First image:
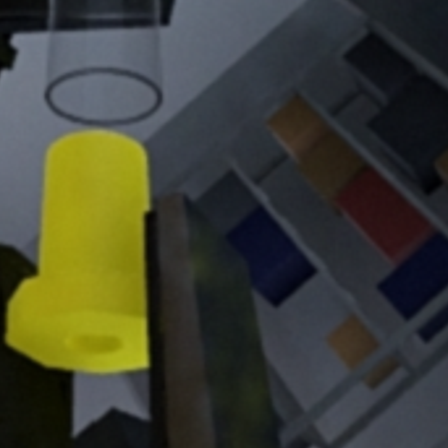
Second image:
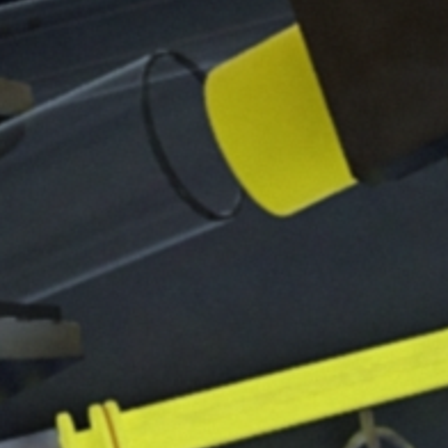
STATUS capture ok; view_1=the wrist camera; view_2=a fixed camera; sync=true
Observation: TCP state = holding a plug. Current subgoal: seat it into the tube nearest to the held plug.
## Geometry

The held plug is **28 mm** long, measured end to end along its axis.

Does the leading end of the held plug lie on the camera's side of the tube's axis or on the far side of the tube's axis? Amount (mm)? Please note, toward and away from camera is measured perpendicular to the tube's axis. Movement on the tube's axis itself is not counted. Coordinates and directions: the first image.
far side, 6 mm

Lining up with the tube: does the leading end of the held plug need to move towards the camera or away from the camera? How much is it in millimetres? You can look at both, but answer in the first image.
towards, 6 mm

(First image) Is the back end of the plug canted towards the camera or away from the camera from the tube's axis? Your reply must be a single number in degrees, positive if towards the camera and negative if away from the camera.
+6

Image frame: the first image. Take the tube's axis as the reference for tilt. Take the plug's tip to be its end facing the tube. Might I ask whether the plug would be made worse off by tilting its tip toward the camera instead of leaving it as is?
No
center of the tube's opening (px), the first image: [103, 100]
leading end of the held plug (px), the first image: [96, 156]
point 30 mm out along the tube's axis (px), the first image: [101, 297]
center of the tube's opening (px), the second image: [198, 134]
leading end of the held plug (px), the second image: [248, 143]
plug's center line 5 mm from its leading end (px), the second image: [291, 121]
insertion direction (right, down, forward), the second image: [-0.80, 0.35, 0.48]
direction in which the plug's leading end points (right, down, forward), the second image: [-0.81, 0.42, 0.41]
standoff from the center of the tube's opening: 7 mm
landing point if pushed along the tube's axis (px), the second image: [189, 168]
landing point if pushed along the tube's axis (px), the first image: [96, 116]

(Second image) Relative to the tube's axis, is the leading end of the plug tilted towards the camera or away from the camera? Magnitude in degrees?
towards, 5°

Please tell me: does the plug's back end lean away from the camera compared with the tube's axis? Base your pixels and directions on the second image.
yes

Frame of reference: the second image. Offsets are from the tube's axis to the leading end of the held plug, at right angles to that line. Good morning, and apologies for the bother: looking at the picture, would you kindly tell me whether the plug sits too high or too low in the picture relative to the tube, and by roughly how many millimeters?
Too low, by 3 mm
